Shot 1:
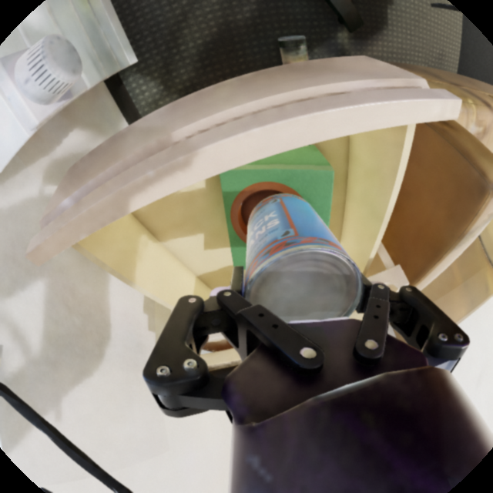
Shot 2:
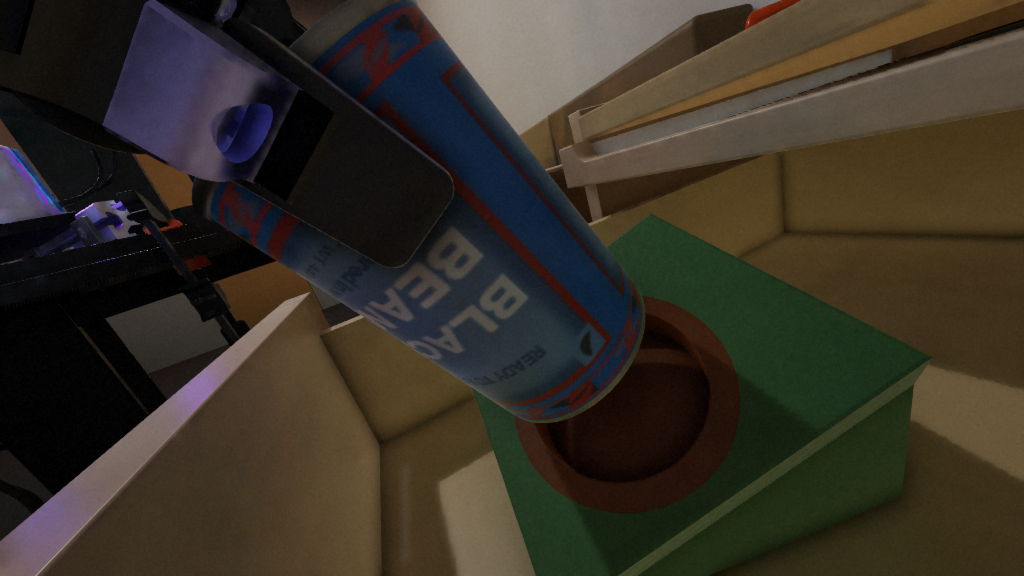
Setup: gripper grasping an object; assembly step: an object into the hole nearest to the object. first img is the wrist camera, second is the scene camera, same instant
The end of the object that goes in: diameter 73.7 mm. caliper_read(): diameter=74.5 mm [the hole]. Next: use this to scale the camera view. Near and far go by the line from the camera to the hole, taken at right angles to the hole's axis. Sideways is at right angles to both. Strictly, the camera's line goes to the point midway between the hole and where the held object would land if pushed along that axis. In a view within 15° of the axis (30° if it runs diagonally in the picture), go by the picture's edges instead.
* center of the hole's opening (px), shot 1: [269, 219]
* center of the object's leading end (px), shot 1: [283, 227]
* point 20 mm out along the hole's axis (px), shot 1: [267, 229]
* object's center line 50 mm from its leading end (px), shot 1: [290, 251]
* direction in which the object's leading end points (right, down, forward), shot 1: [0.02, -0.47, 0.88]
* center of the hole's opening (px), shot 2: [608, 382]
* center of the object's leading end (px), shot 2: [561, 337]
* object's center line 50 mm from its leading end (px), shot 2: [479, 261]
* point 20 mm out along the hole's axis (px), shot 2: [592, 361]
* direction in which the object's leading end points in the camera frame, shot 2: [0.65, 0.60, 0.46]
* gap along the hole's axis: 22.5 mm
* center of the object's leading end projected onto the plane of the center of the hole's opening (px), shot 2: [580, 361]
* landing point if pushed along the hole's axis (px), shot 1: [284, 217]
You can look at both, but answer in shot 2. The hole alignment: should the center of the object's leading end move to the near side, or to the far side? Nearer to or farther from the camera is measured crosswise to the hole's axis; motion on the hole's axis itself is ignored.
near side
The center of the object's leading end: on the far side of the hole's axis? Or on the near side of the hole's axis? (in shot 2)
far side
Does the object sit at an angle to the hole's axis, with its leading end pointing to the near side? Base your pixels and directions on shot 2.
yes
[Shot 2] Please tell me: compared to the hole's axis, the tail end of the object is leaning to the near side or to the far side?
far side
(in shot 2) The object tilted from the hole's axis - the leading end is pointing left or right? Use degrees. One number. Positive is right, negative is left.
7
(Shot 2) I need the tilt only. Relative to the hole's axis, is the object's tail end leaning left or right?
left
